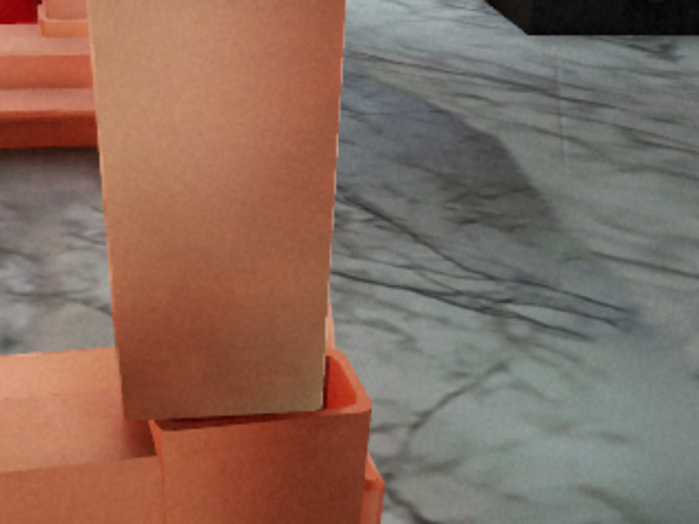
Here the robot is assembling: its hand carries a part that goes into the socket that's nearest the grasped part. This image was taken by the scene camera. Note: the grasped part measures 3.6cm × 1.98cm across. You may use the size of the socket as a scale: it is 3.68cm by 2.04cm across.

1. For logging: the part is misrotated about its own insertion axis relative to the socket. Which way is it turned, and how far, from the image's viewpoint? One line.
clockwise 6 degrees
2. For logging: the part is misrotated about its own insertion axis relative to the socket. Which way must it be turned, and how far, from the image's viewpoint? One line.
counterclockwise 6 degrees
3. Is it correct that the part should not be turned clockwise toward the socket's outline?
Yes
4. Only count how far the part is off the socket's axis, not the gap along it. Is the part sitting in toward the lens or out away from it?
in
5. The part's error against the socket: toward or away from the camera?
Toward
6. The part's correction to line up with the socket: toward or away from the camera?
Away
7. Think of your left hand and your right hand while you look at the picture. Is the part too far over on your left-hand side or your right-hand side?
It's too far over on the left-hand side.
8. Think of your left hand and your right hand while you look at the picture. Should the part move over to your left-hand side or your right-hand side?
It should move over to the right-hand side.
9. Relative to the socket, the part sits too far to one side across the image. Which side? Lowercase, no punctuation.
left
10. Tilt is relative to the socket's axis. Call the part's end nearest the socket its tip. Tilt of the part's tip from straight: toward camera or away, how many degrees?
Away, 2°
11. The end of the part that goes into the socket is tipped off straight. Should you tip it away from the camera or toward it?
toward
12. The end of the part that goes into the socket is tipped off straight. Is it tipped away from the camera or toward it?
away
